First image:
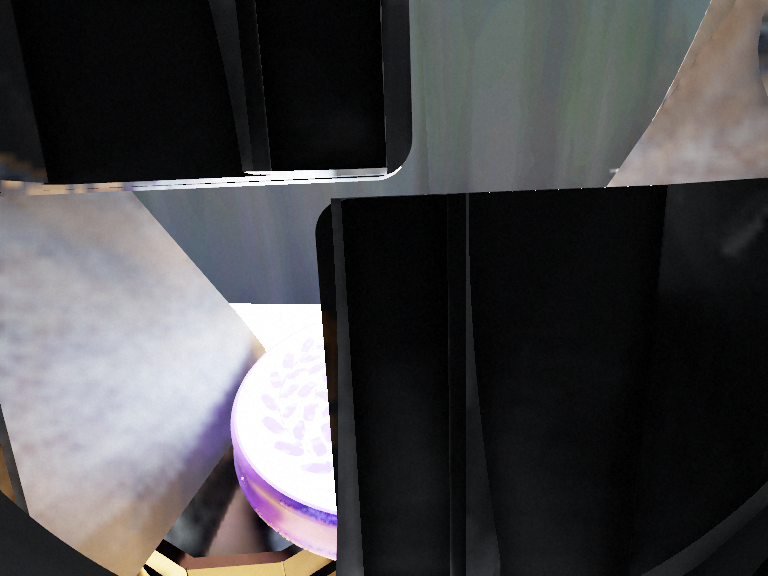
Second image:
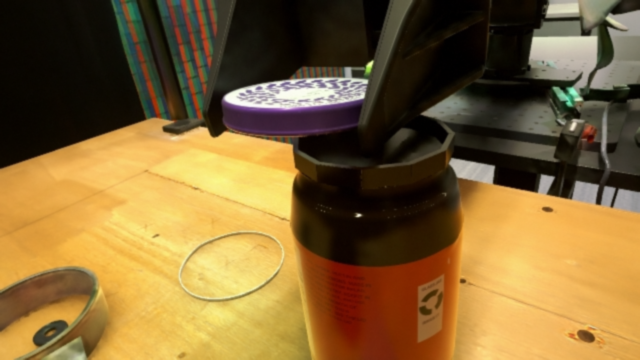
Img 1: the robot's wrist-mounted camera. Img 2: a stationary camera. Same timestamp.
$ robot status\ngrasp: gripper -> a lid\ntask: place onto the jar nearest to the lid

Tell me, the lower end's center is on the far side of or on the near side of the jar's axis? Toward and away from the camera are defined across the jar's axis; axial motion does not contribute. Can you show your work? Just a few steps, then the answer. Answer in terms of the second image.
The second image: lower end at (306, 113), jar at (370, 134)
The first image: lower end at (388, 412), jar at (271, 438)
Let g be the gap along the axis, d the offset away from the second image's camera, and s the offset to the right in the second image
s ≈ -24.1 mm
In the second image it looks 10.0 mm out along the axis: 0.94 g + 0.35 d + 0.03 s = 10.0
In the first image it looks -1.3 mm out along the axis: 0.77 g - 0.63 d - 0.09 s = -1.3
Solving: g = 6.4 mm, d = 13.4 mm
Answer: far side
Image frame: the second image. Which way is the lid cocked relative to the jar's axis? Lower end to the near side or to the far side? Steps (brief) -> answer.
Lower end at (306, 113)
10 mm back along its center line: (304, 88)
If it were straight, that would be at (303, 88)
The difference has a component of 0.4 px to the far side
At about 0.62 px/mm, that's 0.4 / 0.62 = 0.6 mm
Its upper end leans asin(0.6 / 10) = 3° that way, so its lower end points to the near side
Answer: near side
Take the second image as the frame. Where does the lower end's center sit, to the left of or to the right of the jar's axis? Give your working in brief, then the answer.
Lower end at (306, 113), jar at (370, 134)
Gap along the axis ≈ 6.5 mm
Pushed straight on, it lands at (308, 128)
Its miss has a component of 60.8 px left
Scale that way ≈ 2.53 px/mm
Offset = 60.8 / 2.53 = 24.0 mm
Answer: left
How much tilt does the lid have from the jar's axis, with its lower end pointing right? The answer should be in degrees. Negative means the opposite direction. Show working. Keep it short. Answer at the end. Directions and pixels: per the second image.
Lower end at (306, 113)
10 mm back along its center line: (304, 88)
If it were straight, that would be at (303, 88)
The difference has a component of 0.9 px right
At about 2.52 px/mm, that's 0.9 / 2.52 = 0.4 mm
Its upper end leans asin(0.4 / 10) = 2° that way, so its lower end points left
Answer: -2
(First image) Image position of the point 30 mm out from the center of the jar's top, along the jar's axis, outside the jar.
(251, 323)
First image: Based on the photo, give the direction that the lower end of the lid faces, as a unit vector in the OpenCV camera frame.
[0.04, 0.90, 0.43]
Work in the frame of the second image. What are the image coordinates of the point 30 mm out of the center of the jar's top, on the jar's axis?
(366, 52)
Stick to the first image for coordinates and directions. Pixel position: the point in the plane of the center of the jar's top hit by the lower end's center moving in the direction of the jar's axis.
(389, 435)
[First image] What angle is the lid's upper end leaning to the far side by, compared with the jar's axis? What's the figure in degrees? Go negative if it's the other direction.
-4
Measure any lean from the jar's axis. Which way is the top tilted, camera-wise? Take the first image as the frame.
Toward the camera.
